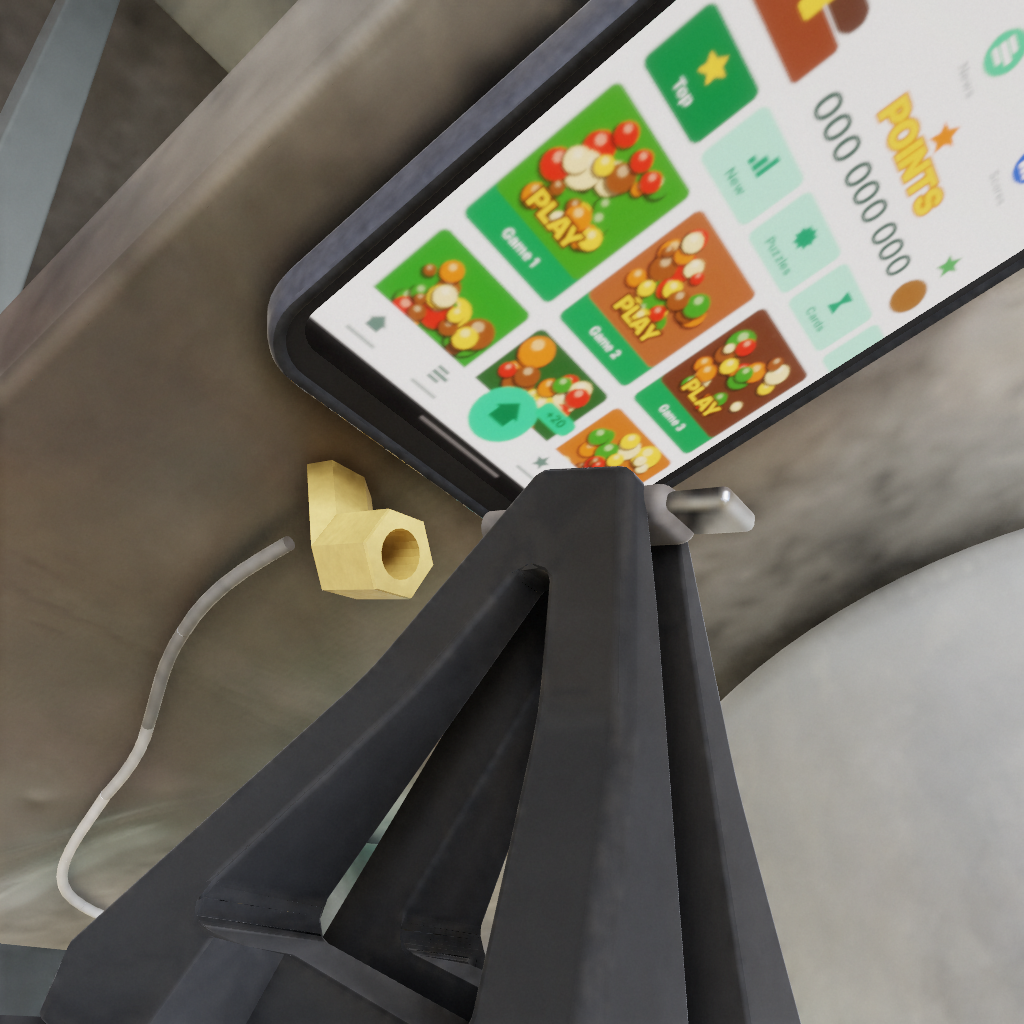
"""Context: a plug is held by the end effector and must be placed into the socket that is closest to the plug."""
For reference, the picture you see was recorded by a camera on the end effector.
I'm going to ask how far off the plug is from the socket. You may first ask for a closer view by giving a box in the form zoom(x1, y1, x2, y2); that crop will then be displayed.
zoom(280, 450, 550, 720)
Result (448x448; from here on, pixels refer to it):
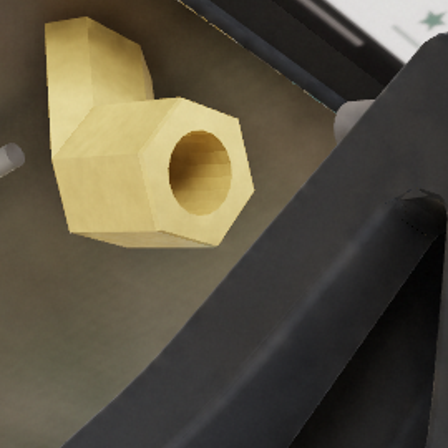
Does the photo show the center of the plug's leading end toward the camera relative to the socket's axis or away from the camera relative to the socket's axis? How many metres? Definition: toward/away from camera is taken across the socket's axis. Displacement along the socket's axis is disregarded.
0.0064 m toward
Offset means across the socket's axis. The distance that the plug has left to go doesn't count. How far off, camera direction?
6.4 mm too close to the camera.
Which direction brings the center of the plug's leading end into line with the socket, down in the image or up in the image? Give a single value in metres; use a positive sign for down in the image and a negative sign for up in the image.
0.0031
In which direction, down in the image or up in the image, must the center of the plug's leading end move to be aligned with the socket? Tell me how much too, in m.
0.0031 m down
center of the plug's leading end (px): (352, 129)
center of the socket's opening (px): (200, 172)
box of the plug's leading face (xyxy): [334, 101, 370, 157]
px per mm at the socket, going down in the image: 10.1
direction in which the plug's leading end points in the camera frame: [-0.77, 0.07, 0.63]
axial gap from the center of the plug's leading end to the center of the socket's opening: 0.0259 m
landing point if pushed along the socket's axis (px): (149, 144)
